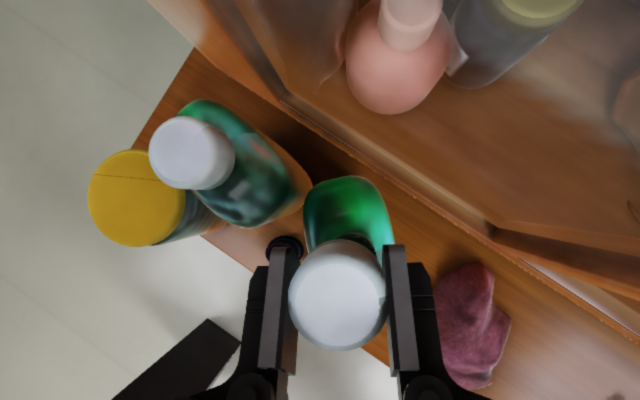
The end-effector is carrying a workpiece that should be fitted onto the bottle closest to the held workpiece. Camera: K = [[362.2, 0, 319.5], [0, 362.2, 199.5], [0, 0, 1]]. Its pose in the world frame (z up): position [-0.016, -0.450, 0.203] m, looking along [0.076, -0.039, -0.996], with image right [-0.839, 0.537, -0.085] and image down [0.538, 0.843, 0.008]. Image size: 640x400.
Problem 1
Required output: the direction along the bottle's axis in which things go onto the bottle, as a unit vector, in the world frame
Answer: [0.00, 0.00, -1.00]
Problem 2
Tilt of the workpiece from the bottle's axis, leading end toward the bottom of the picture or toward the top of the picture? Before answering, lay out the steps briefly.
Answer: Leading end at (340, 281)
20 mm back along its center line: (337, 300)
If it were straight, that would be at (339, 296)
The difference has a component of 4.2 px toward the bottom of the picture
At about 3.26 px/mm, that's 4.2 / 3.26 = 1.3 mm
Its back end leans asin(1.3 / 20) = 4° that way, so its leading end points toward the top of the picture
=> Up
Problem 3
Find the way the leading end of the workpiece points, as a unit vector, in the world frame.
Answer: [-0.05, -0.04, -1.00]
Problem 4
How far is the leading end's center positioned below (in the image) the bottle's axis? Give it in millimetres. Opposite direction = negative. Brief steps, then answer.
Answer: Leading end at (340, 281), bottle at (351, 266)
Gap along the axis ≈ 17.4 mm
Pushed straight on, it lands at (342, 271)
Its miss has a component of 5.8 px toward the bottom of the picture
Scale that way ≈ 2.44 px/mm
Offset = 5.8 / 2.44 = 2.4 mm
=> 2.4
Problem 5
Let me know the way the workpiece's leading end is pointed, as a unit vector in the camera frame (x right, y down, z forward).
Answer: [0.11, -0.07, 0.99]
